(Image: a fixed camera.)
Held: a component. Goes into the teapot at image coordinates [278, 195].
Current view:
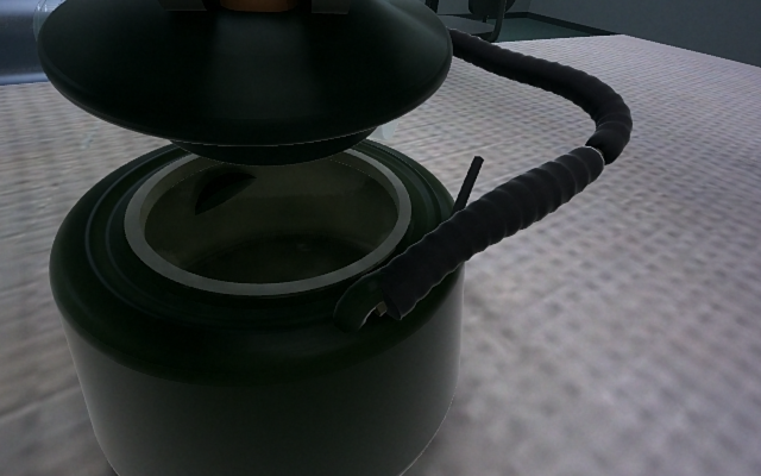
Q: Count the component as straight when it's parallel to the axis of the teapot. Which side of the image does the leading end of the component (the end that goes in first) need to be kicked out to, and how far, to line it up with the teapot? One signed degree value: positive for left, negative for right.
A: 2°

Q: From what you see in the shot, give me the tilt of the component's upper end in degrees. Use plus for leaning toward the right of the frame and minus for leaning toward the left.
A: -2°

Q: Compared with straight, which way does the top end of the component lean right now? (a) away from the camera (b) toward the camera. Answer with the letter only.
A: b

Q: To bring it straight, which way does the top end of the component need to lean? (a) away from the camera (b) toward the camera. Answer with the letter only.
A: a

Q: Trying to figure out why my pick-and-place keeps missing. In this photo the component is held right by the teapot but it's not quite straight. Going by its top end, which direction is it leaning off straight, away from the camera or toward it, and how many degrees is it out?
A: Toward the camera, 10°

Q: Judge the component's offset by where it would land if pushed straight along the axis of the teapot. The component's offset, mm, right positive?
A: 1.0 mm

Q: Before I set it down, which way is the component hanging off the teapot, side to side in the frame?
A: Right
